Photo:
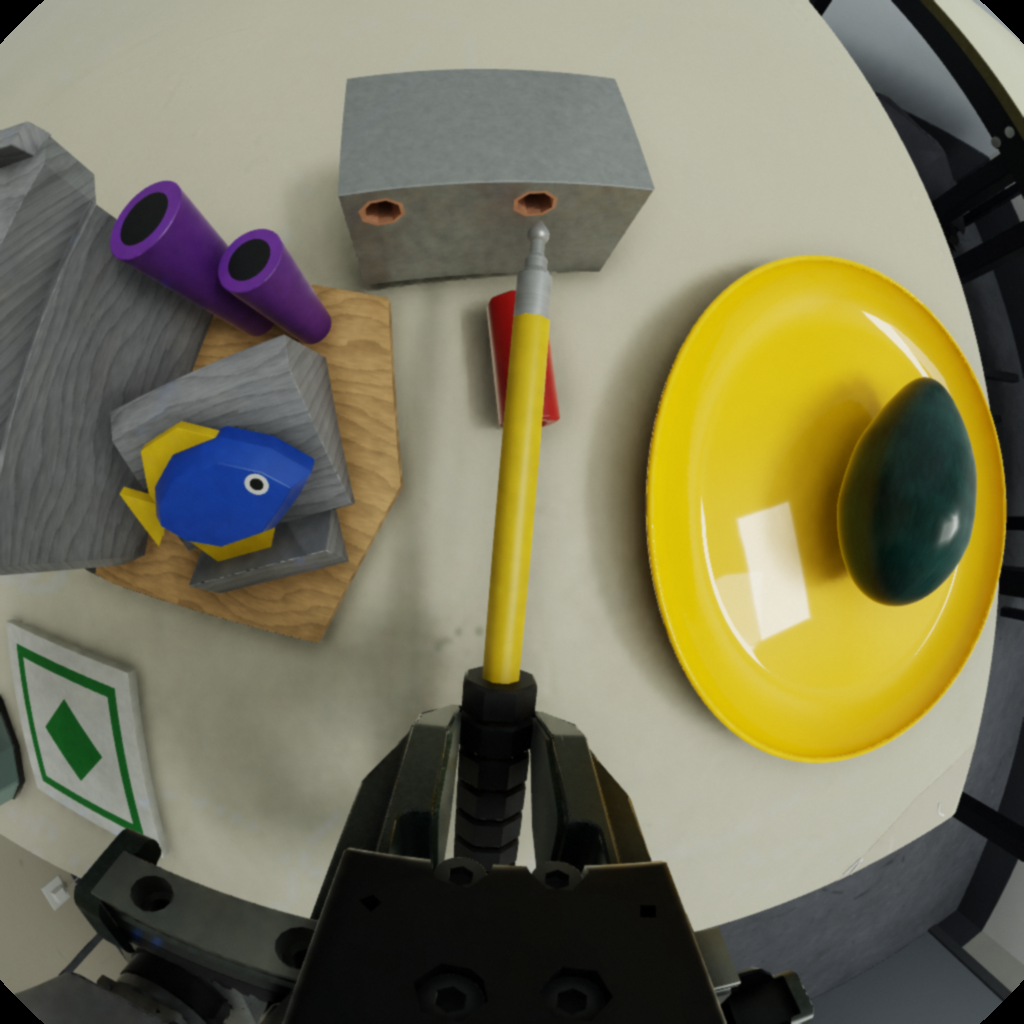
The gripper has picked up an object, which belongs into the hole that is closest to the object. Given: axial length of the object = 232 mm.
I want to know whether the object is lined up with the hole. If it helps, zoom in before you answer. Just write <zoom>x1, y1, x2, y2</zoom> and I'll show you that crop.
<zoom>460, 150, 620, 310</zoom>
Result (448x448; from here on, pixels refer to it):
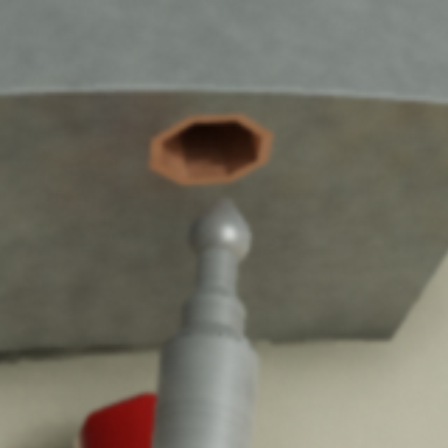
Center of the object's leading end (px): (222, 201)
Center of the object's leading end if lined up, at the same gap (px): (222, 215)
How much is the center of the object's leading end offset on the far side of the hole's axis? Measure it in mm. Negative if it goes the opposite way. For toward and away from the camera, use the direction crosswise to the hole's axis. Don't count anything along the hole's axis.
-2.5
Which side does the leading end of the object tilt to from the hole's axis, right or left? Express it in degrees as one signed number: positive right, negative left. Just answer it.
12
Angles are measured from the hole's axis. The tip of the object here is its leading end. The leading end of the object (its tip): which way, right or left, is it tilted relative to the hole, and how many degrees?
Right, 12°
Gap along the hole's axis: 8.3 mm
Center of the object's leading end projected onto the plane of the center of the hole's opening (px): (210, 136)
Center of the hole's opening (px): (210, 150)
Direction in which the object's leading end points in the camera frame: [0.09, -1.00, -0.02]
